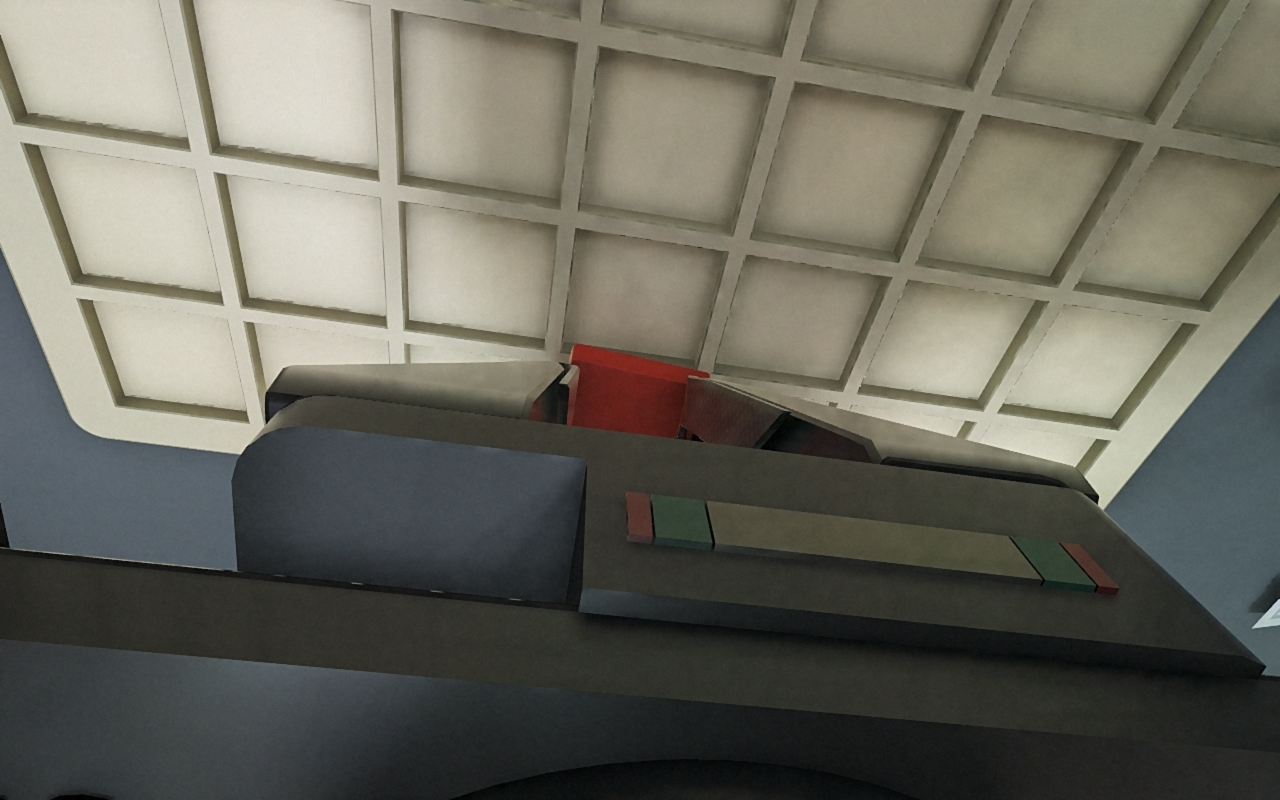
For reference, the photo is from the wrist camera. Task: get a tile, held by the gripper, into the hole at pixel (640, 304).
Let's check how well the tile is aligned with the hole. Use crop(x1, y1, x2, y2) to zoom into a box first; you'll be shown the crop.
crop(420, 90, 860, 530)
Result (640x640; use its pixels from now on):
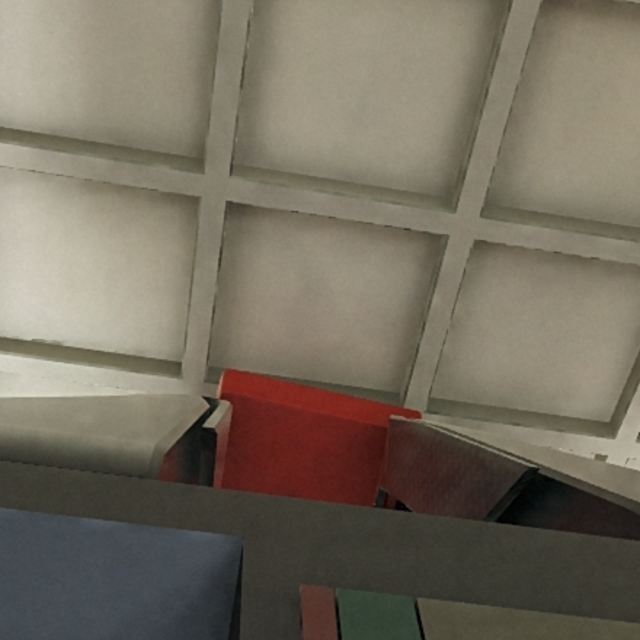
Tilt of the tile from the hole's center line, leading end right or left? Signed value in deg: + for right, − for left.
-1
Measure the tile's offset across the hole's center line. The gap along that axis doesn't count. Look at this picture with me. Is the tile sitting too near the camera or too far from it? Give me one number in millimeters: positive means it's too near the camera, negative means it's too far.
-16.6 mm
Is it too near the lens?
No
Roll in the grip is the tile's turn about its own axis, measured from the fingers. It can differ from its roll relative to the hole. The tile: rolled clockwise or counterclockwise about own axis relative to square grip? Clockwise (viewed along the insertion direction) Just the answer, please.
Clockwise
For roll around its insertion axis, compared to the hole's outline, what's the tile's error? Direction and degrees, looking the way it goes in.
Clockwise 6°
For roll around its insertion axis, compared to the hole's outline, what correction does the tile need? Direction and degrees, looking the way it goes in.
Counterclockwise 6°
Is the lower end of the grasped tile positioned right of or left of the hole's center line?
Left
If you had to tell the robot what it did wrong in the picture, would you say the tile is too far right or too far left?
I'd say it's too far left.
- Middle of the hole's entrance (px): (320, 312)
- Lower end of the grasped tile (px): (298, 462)
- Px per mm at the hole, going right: 8.0
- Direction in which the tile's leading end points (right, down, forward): [0.01, -0.66, 0.75]
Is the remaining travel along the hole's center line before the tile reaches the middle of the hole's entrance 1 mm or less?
No
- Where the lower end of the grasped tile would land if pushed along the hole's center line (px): (300, 415)
